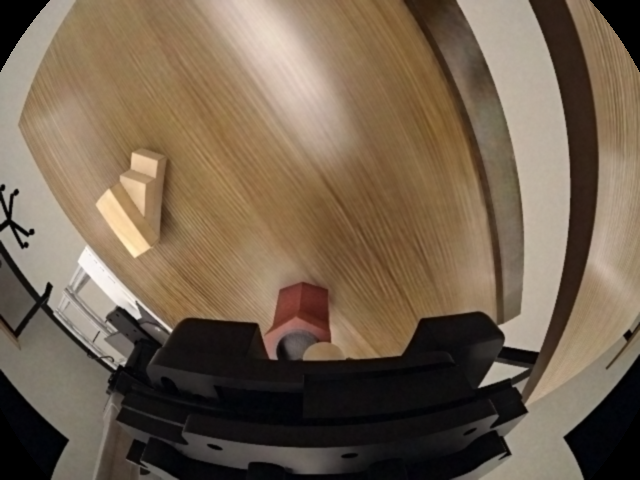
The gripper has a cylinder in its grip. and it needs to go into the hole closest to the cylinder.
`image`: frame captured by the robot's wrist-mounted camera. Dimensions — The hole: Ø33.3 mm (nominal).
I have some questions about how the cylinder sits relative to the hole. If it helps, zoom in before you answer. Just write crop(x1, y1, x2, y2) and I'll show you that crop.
crop(270, 270, 430, 430)
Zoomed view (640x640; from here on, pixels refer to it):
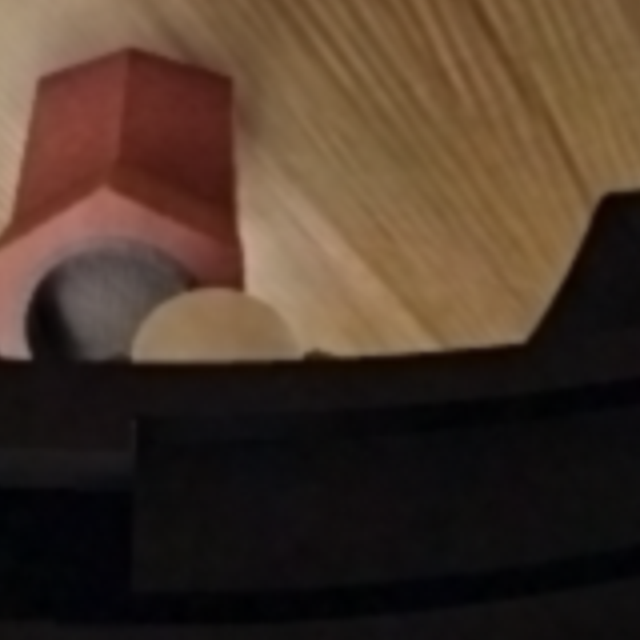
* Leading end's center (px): (215, 362)
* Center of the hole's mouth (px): (113, 333)
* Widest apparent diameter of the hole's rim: 179 px
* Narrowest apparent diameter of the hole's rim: 162 px
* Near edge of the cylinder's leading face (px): (222, 286)
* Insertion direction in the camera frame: [-0.01, 0.14, 0.99]
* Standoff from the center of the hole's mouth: 12 mm
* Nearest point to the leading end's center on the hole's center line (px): (108, 355)
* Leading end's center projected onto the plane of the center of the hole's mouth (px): (213, 340)
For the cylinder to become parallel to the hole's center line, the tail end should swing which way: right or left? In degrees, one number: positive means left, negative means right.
1
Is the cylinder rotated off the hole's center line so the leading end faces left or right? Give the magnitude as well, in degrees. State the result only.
1 degree left
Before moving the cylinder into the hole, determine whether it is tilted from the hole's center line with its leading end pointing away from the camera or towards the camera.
Towards
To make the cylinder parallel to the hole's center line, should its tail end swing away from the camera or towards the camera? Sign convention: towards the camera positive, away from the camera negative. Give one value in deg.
8
